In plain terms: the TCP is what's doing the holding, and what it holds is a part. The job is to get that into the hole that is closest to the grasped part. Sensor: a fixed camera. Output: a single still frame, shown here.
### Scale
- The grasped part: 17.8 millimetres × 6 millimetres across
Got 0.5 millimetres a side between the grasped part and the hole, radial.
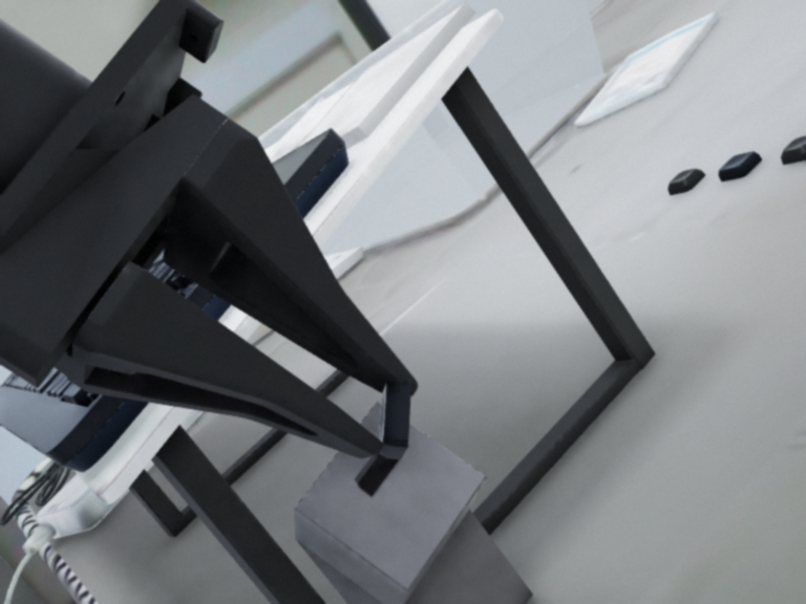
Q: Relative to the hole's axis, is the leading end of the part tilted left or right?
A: Left
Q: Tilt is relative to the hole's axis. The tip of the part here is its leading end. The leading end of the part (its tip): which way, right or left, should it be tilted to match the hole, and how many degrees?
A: Right, 3°
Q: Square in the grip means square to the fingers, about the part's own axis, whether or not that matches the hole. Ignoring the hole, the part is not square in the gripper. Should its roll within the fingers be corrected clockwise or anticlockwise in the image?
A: Clockwise
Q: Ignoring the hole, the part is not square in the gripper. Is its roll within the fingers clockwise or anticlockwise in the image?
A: Anticlockwise
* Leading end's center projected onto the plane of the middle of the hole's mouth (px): (383, 458)
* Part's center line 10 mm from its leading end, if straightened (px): (393, 413)
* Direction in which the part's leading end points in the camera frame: [-0.11, 0.34, 0.93]
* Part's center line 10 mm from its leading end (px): (394, 417)
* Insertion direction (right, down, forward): [-0.08, 0.44, 0.89]
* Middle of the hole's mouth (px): (380, 463)
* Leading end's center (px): (390, 426)
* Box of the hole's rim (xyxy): [356, 436, 409, 497]
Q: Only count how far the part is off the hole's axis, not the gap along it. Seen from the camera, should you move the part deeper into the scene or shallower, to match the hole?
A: Shallower
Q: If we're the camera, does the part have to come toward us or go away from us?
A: toward us
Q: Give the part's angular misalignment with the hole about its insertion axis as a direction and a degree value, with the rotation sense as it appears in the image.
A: anticlockwise 32 deg
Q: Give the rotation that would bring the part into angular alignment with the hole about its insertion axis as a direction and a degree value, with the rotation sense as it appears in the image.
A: clockwise 32 deg
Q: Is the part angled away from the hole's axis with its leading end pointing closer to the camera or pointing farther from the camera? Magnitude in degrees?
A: 6° farther
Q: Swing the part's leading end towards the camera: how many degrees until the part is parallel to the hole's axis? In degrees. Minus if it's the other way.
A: 6
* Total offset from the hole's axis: 1.8 mm
